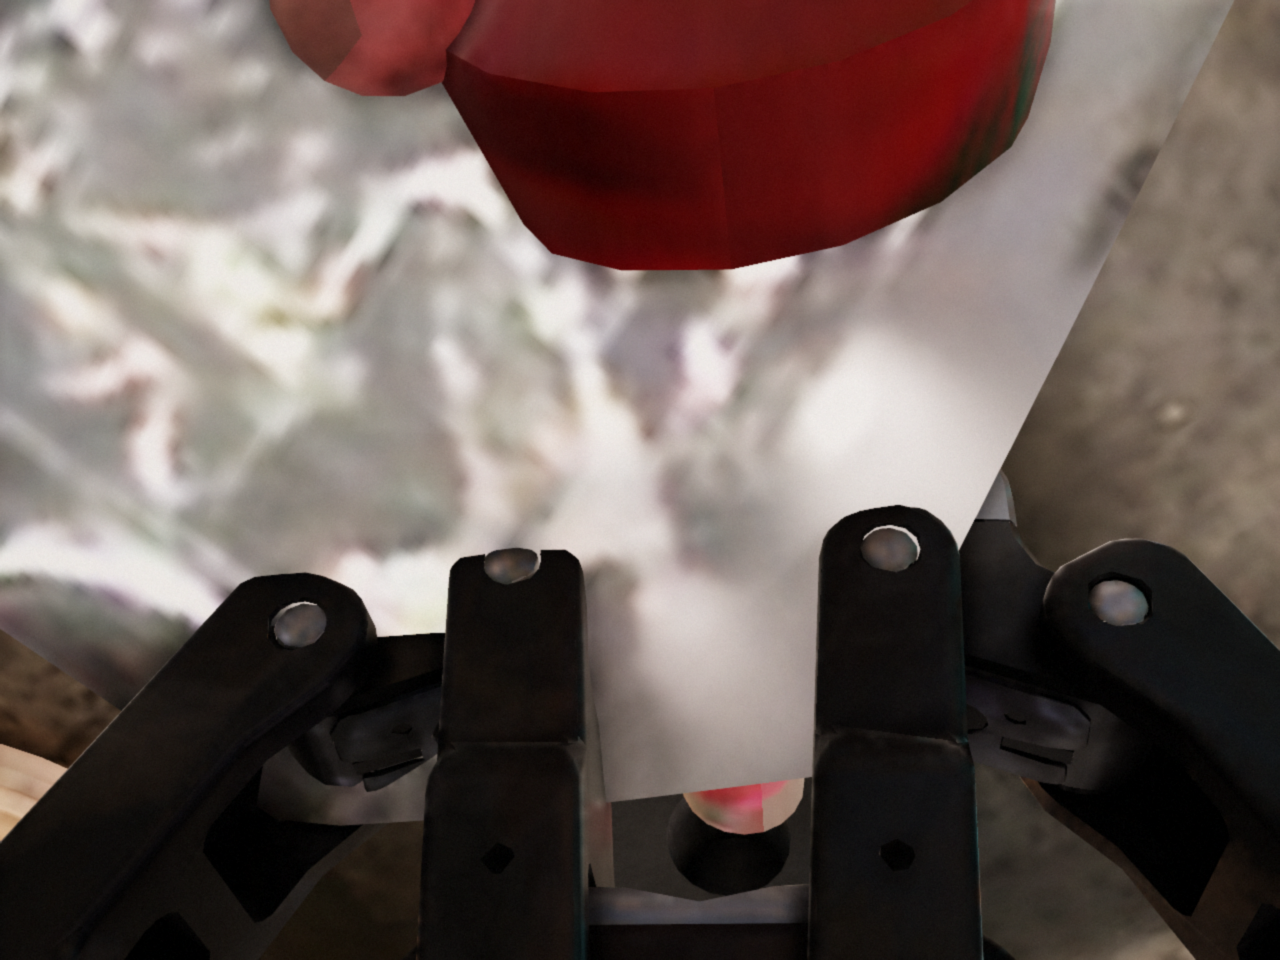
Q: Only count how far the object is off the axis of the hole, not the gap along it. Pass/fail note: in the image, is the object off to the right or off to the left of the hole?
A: Off to the right
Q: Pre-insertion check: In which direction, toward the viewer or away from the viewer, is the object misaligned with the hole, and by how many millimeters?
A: Toward the viewer, 7.5 mm
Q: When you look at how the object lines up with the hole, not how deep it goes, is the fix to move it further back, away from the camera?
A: Yes
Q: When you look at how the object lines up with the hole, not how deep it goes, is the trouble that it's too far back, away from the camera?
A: No
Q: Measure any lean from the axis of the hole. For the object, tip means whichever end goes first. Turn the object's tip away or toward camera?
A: away
